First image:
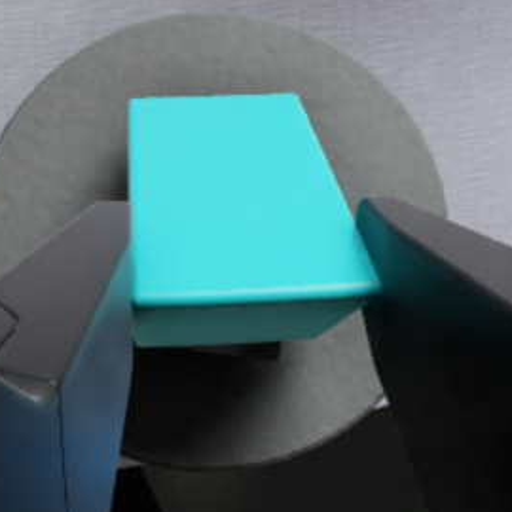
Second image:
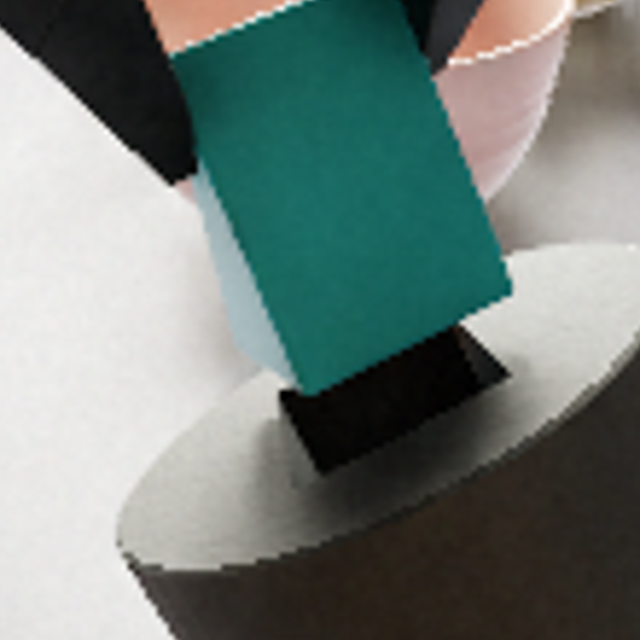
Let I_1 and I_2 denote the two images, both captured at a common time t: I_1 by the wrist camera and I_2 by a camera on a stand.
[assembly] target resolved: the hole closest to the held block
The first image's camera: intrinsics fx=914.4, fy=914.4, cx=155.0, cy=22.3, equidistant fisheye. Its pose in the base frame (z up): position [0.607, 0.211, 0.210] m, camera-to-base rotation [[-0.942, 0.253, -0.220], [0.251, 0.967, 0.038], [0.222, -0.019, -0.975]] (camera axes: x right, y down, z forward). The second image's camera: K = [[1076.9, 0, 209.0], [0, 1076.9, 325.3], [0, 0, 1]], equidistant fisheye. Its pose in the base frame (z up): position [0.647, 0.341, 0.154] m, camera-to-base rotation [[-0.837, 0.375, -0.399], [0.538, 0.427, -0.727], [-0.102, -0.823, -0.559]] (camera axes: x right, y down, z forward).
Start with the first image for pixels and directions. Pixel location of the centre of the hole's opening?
(209, 227)
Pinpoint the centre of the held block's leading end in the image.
(220, 217)
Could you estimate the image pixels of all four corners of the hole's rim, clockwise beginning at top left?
(145, 101), (309, 122), (278, 361), (101, 335)
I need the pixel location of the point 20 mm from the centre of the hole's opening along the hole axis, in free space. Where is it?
(206, 194)
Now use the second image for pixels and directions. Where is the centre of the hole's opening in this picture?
(377, 386)
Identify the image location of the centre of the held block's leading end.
(363, 326)
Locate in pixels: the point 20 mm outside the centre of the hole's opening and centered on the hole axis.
(309, 256)
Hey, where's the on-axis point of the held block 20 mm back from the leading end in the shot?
(304, 187)
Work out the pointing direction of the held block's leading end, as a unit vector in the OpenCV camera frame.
[0.40, 0.90, 0.17]
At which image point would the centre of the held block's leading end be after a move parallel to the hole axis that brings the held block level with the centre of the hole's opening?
(390, 379)
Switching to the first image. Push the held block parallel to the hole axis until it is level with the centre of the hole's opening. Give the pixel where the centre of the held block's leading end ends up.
(220, 230)
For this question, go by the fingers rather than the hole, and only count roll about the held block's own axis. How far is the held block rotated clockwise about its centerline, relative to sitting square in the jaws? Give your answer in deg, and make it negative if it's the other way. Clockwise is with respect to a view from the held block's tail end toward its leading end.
-1
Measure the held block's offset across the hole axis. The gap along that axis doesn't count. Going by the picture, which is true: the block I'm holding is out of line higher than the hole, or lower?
lower
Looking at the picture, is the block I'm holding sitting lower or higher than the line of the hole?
lower
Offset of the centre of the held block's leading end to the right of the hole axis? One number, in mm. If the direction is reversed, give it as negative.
2
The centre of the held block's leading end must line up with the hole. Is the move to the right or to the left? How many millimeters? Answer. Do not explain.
2 mm left
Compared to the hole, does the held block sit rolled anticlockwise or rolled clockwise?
Anticlockwise
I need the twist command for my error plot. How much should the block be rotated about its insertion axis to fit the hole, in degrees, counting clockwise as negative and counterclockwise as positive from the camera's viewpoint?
-12°
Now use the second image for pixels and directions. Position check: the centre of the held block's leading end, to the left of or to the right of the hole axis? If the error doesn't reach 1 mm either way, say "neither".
Right
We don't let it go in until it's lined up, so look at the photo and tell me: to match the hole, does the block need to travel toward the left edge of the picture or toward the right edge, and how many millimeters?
Toward the left edge, 2 mm
